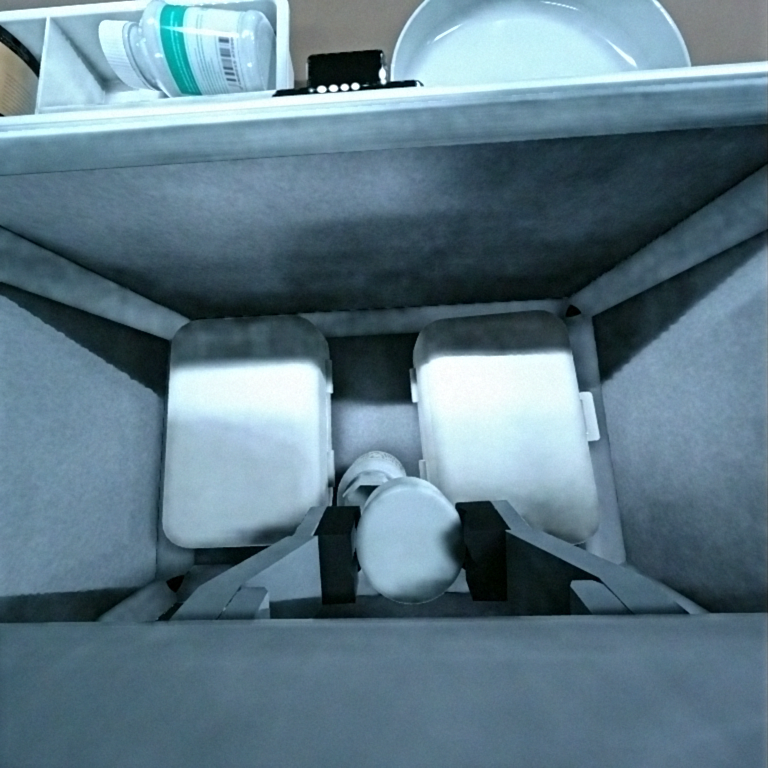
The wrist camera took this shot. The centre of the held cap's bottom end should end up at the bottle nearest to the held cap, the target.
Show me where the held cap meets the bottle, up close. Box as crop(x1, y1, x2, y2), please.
crop(280, 400, 490, 610)
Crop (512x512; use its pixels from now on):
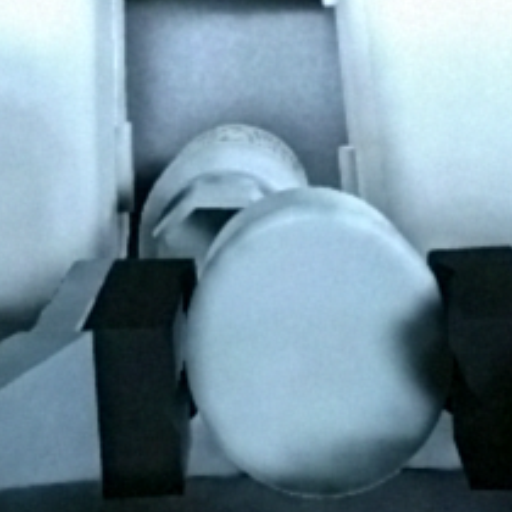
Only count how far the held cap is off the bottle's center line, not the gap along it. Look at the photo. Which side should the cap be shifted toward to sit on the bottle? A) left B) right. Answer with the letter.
A
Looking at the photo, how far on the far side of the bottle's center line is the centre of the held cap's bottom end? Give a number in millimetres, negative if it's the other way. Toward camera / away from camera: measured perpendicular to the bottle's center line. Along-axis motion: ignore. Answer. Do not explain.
-2.5
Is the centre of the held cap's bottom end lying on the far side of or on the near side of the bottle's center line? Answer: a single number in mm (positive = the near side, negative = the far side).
2.5
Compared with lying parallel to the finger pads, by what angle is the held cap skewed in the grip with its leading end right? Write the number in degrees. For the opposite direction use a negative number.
-2
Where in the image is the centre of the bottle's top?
(220, 273)
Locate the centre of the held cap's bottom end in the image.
(310, 305)
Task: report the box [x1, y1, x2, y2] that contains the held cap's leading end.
[196, 186, 425, 433]
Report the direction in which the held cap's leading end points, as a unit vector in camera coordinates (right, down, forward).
[0.02, 0.19, 0.98]
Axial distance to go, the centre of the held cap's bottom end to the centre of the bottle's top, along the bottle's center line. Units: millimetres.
17.6 mm
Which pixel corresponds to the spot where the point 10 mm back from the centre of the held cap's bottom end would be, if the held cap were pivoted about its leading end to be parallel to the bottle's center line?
(315, 340)
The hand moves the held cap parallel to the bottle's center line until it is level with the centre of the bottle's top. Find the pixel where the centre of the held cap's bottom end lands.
(303, 261)
